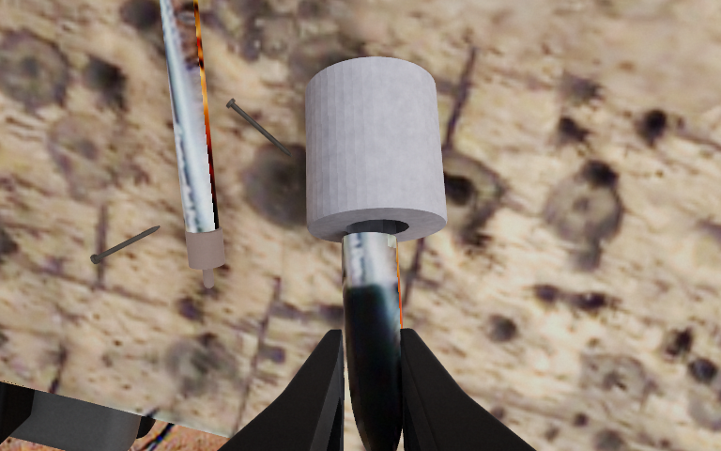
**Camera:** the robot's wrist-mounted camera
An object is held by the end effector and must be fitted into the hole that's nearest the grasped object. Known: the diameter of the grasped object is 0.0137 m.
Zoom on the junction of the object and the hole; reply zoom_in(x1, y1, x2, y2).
zoom_in(260, 171, 540, 451)
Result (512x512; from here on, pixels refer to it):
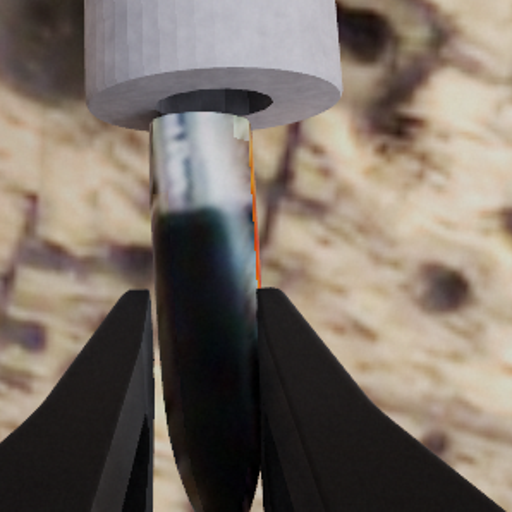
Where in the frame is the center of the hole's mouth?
(213, 104)
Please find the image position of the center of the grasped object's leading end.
(199, 122)
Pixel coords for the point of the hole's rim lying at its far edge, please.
(214, 119)
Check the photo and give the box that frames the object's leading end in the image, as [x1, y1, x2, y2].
[149, 109, 250, 133]
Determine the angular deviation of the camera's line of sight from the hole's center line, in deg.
75.0°
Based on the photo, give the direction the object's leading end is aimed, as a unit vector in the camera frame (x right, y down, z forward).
[-0.03, -0.97, 0.25]
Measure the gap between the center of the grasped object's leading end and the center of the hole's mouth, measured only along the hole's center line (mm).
1.0 mm
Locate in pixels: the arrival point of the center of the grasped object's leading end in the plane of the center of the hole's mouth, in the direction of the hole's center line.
(199, 115)
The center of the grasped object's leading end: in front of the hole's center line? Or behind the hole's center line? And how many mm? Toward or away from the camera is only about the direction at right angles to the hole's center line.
Behind, 4.8 mm
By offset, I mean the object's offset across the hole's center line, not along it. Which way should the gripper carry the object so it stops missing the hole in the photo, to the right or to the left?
It should carry it to the right.
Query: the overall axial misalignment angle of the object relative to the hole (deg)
0.8°
